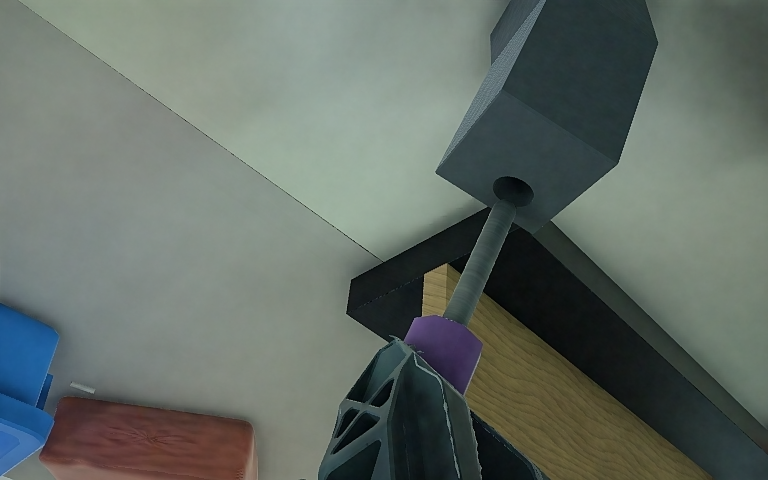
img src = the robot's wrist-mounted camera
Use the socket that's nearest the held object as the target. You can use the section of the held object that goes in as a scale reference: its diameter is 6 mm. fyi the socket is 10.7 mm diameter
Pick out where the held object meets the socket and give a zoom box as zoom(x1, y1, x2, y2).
zoom(410, 120, 570, 280)
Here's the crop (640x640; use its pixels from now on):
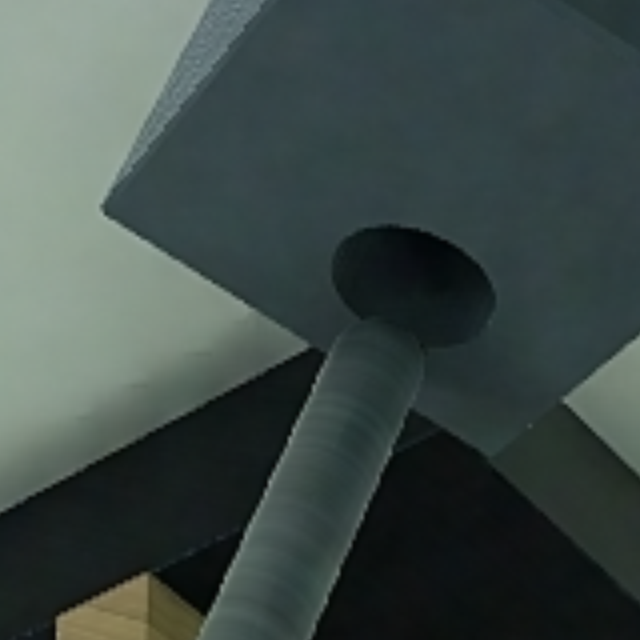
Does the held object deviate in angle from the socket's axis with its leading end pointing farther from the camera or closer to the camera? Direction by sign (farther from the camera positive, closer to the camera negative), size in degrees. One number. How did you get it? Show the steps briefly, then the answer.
If it were straight, the held object would be seen about 51° from end-on
It's seen about 51° from end-on
Its tail end leans 51 - 51 = 0°
=> 0
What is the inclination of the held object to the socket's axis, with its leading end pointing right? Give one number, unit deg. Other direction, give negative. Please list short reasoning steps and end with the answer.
Leading end at (391, 331)
20 mm back along its center line: (285, 569)
If it were straight, that would be at (287, 570)
The difference has a component of 2.2 px left
At about 16.87 px/mm, that's 2.2 / 16.87 = 0.1 mm
Its tail end leans asin(0.1 / 20) = 0° that way
=> 0
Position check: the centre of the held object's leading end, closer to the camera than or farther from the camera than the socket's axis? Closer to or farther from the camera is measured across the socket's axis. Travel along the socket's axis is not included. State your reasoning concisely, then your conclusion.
Leading end at (391, 331), socket at (412, 287)
Gap along the axis ≈ 1.0 mm
Pushed straight in, it lands at (396, 320)
Its miss has a component of 36.8 px farther from the camera
Scale that way ≈ 10.21 px/mm
Offset = 36.8 / 10.21 = 3.6 mm
=> Farther
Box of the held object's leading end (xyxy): [352, 302, 430, 359]
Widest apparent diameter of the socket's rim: 173 px
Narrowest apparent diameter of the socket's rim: 111 px
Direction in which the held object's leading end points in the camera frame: [0.41, -0.74, 0.53]
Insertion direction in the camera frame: [0.40, -0.74, 0.53]
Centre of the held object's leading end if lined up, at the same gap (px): (407, 298)
